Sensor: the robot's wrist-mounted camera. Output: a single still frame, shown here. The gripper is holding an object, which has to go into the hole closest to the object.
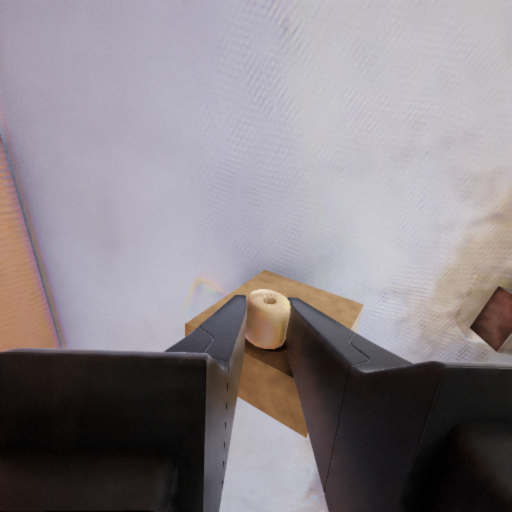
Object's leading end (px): (263, 334)
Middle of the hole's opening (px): (267, 339)
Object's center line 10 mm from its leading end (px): (266, 318)
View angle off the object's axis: 35.5°
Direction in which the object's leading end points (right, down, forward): [-0.08, 0.76, 0.64]
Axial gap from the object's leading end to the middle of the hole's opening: 4.3 mm
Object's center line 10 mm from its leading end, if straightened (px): (266, 312)
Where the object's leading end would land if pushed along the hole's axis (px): (262, 343)

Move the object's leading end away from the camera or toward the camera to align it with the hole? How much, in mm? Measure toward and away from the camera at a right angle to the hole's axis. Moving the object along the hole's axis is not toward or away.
2.9 mm away

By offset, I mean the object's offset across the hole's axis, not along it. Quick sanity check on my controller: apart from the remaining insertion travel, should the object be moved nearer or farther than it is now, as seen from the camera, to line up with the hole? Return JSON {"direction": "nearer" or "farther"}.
{"direction": "farther"}

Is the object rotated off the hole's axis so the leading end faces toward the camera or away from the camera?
Away
